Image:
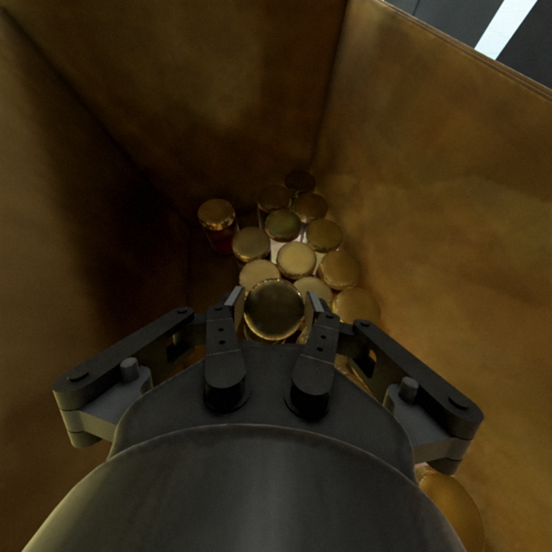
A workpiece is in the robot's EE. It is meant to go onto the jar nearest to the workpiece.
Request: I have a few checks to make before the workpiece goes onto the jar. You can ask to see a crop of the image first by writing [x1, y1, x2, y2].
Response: [220, 270, 330, 380]
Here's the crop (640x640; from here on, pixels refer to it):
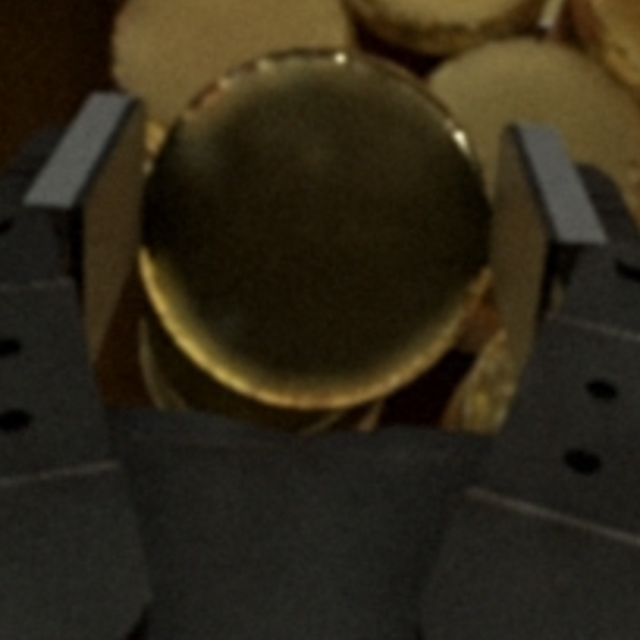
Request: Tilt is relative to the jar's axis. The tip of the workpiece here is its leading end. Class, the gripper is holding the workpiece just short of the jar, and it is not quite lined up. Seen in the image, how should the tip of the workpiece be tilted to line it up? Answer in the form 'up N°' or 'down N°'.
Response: down 23.8°
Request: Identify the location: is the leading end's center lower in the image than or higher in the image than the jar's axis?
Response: Higher
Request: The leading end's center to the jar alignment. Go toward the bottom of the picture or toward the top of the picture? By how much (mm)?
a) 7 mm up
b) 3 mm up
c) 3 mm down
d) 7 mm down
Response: c
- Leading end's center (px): (316, 219)
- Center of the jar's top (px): (264, 306)
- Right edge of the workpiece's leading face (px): (489, 220)
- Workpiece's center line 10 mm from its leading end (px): (315, 228)
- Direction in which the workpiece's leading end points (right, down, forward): [0.00, 0.04, 1.00]
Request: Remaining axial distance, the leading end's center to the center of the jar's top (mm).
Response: Hard to tell from nearly end-on: probably 36 to 58 mm. A look from the side would help.
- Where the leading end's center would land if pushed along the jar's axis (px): (317, 289)
